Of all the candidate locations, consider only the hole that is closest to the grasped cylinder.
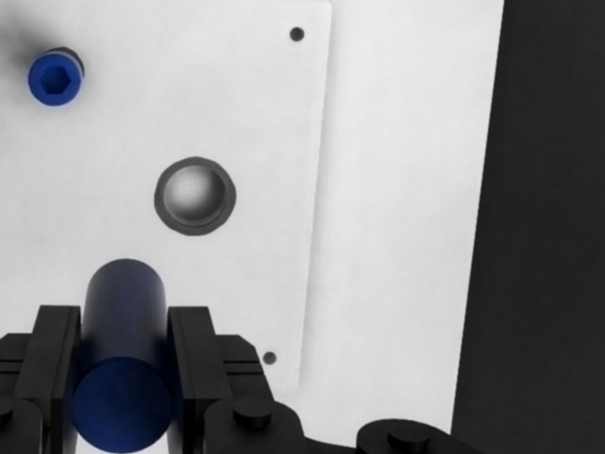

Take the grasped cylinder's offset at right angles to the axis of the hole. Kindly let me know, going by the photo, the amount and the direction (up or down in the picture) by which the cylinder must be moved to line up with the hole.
Up, 6.3 mm

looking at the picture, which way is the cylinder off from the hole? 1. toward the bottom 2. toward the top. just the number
1

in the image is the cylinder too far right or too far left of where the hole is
too far left

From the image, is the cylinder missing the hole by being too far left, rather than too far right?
Yes
